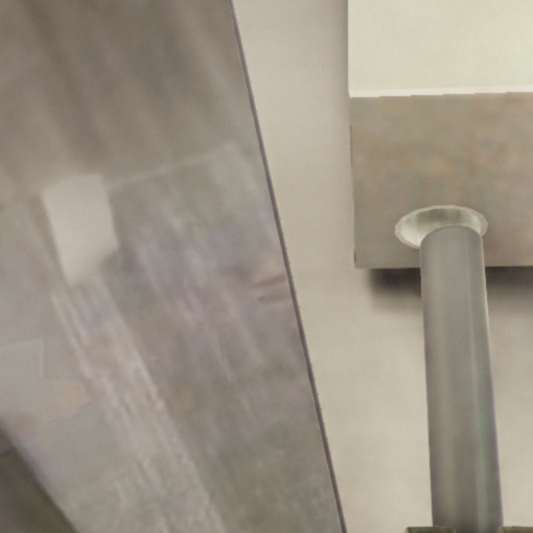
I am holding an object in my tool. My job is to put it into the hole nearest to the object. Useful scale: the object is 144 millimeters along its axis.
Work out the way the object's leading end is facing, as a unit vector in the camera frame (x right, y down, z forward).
[0.02, -0.89, 0.45]
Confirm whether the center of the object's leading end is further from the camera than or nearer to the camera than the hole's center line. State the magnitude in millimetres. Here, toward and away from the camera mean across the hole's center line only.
Further, 1.6 mm
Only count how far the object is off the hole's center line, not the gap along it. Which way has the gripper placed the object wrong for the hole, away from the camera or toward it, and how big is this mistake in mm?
Away from the camera, 1.6 mm.
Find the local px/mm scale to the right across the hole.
5.6
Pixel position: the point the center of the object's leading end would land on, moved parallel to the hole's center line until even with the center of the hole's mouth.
(450, 232)
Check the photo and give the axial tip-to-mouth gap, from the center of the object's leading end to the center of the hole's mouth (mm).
0.6 mm
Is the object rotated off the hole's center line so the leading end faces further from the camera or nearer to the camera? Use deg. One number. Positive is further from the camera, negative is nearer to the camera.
+1
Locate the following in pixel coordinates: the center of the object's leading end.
(451, 235)
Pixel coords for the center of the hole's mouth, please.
(440, 228)
